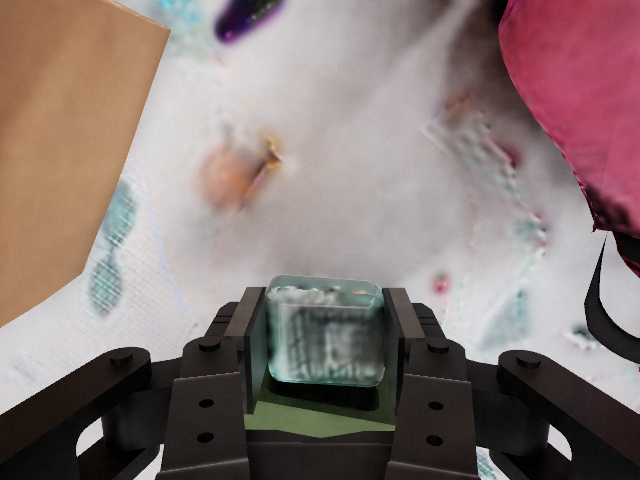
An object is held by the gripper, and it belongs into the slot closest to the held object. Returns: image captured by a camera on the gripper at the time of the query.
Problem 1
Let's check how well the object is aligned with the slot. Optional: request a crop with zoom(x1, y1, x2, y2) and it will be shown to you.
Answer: zoom(150, 190, 420, 460)
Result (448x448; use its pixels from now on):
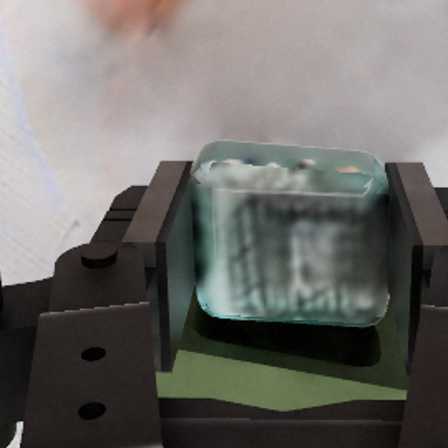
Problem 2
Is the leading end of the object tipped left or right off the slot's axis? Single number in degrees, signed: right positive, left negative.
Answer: 7
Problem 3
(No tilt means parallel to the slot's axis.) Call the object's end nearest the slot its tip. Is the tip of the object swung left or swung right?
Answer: It's swung right.
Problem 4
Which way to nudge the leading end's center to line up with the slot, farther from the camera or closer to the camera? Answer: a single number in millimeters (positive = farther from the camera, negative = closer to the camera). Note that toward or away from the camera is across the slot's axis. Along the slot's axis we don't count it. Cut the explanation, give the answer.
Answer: 4
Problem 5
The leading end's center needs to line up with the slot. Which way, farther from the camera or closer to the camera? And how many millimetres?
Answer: Farther, 4 mm
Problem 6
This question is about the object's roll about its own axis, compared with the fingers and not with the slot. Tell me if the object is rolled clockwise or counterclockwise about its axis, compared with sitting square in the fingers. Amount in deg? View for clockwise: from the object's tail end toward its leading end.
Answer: 0°
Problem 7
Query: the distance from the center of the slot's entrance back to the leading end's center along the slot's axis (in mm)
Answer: 7 mm
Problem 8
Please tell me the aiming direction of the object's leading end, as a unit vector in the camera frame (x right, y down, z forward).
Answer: [-0.06, 0.96, 0.26]
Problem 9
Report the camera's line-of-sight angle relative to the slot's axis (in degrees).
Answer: 59°
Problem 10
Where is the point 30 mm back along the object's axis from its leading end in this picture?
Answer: [300, 162]
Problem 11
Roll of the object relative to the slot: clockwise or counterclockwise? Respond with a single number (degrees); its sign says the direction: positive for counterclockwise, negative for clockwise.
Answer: 1
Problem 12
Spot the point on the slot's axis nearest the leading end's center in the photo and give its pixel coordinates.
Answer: [293, 297]
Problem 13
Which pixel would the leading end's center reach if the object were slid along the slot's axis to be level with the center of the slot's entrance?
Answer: [284, 339]
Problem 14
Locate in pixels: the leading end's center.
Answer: [291, 308]
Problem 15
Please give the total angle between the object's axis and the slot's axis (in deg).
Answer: 7°
